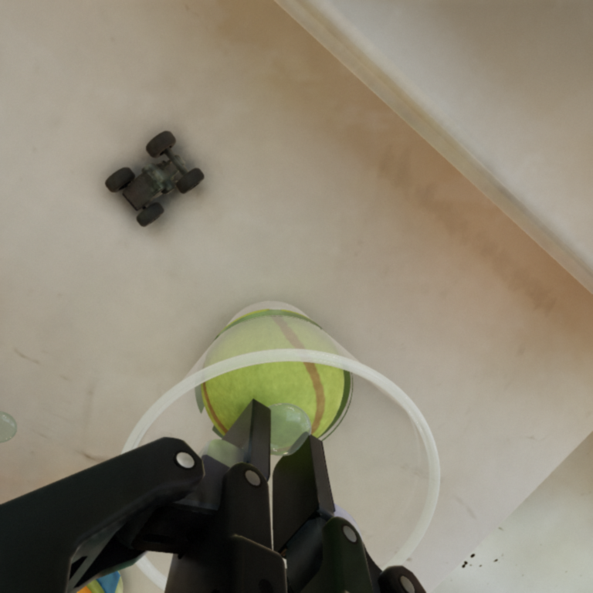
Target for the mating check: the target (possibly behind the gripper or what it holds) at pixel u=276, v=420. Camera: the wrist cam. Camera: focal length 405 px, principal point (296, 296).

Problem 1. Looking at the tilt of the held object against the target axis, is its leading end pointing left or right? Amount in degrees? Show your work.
Leading end at (282, 424)
10 mm back along its center line: (283, 441)
If it were straight, that would be at (284, 442)
The difference has a component of 0.9 px left
At about 2.91 px/mm, that's 0.9 / 2.91 = 0.3 mm
Its back end leans asin(0.3 / 10) = 2° that way, so its leading end points right
Final answer: 2° right
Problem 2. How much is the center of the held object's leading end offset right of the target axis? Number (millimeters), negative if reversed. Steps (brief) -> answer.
Leading end at (282, 424), target at (276, 420)
Gap along the axis ≈ 5.9 mm
Pushed straight on, it lands at (281, 415)
Its miss has a component of 5.0 px right
Scale that way ≈ 2.62 px/mm
Offset = 5.0 / 2.62 = 1.9 mm
Final answer: 1.9
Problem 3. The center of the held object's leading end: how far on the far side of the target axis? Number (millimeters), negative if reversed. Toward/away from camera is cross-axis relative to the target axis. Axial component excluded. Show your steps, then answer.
Leading end at (282, 424), target at (276, 420)
Gap along the axis ≈ 5.9 mm
Pushed straight on, it lands at (281, 415)
Its miss has a component of 4.6 px toward the camera
Scale that way ≈ 2.25 px/mm
Offset = 4.6 / 2.25 = 2.0 mm
Final answer: -2.0
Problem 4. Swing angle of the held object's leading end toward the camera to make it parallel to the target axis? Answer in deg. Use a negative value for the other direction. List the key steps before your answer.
Leading end at (282, 424)
10 mm back along its center line: (283, 441)
If it were straight, that would be at (284, 442)
The difference has a component of 0.8 px toward the camera
At about 2.44 px/mm, that's 0.8 / 2.44 = 0.3 mm
Its back end leans asin(0.3 / 10) = 2° that way, so its leading end points away from the camera
Final answer: 2
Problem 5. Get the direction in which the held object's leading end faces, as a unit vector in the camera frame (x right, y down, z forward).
[-0.06, -0.27, 0.96]
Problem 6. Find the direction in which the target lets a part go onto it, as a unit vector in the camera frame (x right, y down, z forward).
[-0.10, -0.30, 0.95]
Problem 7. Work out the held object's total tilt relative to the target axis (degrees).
3
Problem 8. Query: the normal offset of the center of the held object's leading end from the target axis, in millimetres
2.8
